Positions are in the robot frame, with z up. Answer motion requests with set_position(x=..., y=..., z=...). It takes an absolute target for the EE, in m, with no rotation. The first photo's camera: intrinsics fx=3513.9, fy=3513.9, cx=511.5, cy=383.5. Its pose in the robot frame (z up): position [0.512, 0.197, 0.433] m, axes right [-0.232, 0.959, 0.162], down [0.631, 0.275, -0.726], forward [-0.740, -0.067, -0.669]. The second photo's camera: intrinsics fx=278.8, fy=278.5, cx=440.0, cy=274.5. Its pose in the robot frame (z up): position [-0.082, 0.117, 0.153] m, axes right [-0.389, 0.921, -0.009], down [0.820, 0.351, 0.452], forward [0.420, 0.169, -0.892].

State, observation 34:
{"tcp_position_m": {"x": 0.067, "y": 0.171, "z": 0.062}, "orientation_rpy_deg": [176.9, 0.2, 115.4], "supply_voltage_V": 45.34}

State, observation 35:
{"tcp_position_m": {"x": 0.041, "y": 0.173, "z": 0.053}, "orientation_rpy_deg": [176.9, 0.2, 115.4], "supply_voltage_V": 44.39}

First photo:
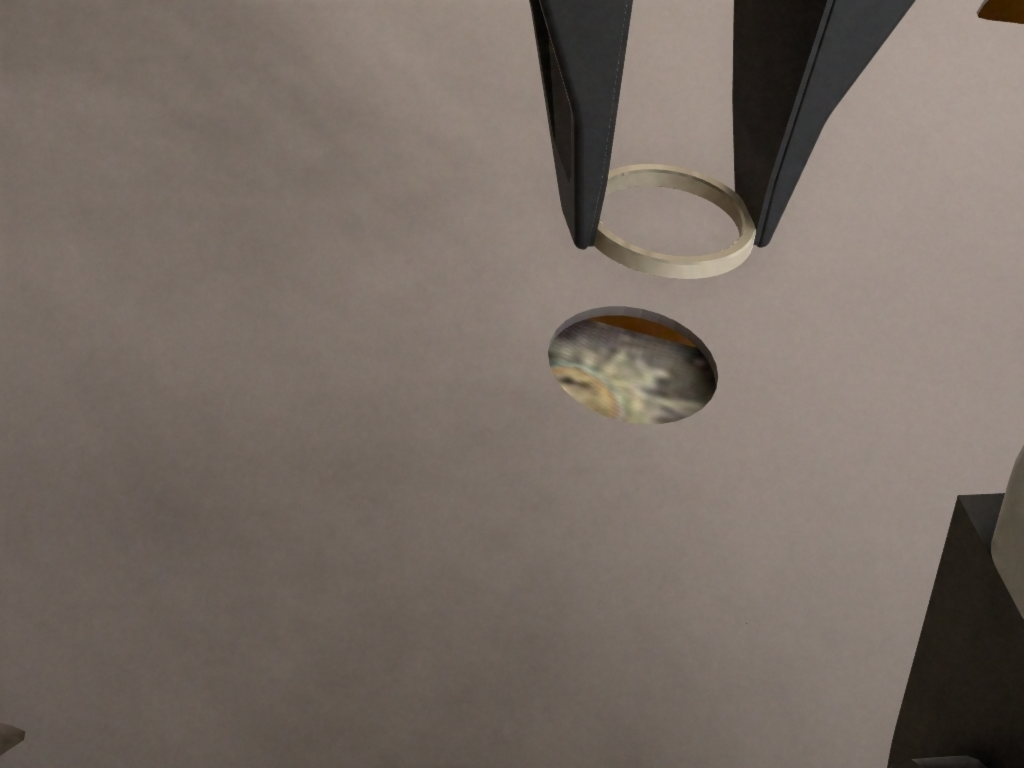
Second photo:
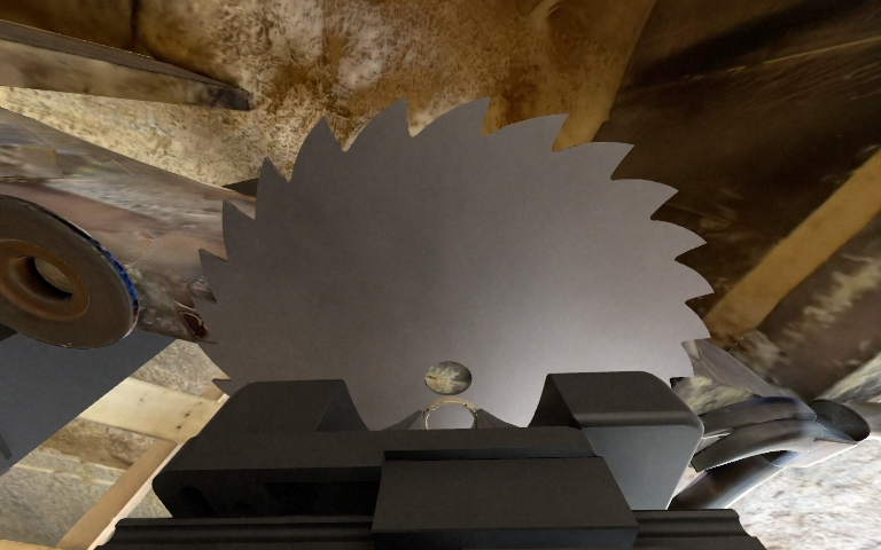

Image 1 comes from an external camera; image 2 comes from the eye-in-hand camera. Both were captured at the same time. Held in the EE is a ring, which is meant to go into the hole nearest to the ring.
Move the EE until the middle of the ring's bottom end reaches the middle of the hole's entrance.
set_position(x=0.044, y=0.173, z=0.024)

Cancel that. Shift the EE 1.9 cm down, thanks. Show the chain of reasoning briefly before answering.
Now at {"x": 0.041, "y": 0.173, "z": 0.053}
Move by {"x": 0.000, "y": 0.000, "z": -0.019}
x: 0.041 + 0.000 = 0.041
y: 0.173 + 0.000 = 0.173
z: 0.053 - 0.019 = 0.034
So: set_position(x=0.041, y=0.173, z=0.034)

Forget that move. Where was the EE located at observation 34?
{"x": 0.067, "y": 0.171, "z": 0.062}

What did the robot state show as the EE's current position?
{"x": 0.041, "y": 0.173, "z": 0.053}
